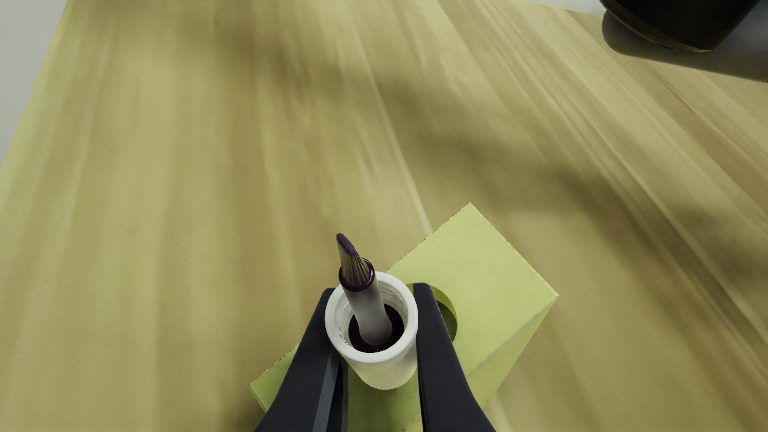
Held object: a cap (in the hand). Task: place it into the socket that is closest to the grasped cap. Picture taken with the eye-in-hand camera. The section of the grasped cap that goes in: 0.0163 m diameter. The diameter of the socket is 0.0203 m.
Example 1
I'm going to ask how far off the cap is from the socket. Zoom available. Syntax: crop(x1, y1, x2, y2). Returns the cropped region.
crop(290, 192, 530, 432)
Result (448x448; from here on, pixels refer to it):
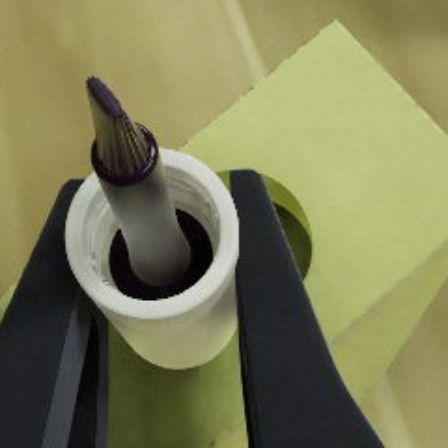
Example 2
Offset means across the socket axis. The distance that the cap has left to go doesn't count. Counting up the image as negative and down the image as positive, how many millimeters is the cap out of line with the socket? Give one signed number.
+8.3 mm
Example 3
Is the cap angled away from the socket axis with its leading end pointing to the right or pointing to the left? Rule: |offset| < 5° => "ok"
ok
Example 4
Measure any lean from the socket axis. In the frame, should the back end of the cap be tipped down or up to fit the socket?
down
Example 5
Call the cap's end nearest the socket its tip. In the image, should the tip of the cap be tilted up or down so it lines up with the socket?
up
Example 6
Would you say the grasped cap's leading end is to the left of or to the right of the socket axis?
Left
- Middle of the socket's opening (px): (235,244)
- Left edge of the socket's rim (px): (160,246)
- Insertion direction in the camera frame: [0.14, 0.32, 0.94]
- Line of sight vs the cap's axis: 10.8°
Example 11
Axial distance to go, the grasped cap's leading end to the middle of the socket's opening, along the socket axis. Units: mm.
Hard to tell from nearly end-on: about 0 to 16 mm. A look from the side would help.
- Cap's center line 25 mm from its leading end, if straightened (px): (148,283)
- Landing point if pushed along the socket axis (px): (181,309)
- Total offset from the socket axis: 11.1 mm
